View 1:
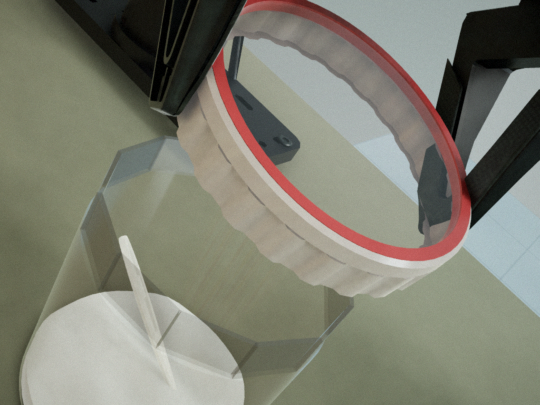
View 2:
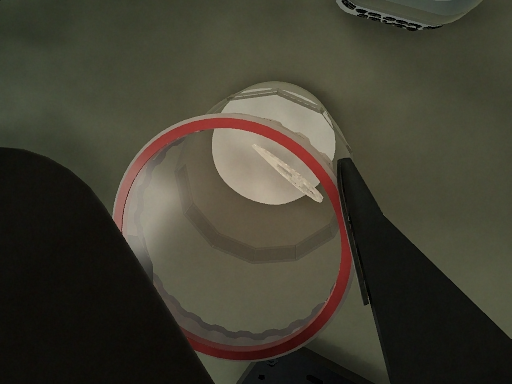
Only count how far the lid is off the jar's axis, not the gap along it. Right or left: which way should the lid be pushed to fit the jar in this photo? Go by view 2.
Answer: It should be pushed to the right.

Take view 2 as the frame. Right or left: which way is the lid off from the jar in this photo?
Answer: It's off to the left.

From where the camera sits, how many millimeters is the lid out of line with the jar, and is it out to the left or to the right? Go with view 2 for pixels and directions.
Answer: 4.6 mm, to the left

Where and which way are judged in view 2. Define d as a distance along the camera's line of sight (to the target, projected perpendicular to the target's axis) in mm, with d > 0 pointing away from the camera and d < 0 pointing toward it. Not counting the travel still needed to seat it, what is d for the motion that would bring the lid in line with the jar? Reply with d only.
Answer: -10.9

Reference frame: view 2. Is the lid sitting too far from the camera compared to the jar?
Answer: Yes

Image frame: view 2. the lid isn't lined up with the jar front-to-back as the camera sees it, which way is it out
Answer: back, away from the camera

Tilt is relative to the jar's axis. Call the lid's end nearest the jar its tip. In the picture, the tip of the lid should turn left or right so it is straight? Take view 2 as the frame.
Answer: left

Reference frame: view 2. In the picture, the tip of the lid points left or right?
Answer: right

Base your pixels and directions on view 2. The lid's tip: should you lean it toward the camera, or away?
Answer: toward

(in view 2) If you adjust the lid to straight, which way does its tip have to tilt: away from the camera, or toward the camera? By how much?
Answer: Toward the camera, 7 degrees

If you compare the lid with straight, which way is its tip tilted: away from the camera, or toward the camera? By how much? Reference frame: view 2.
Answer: Away from the camera, 7 degrees
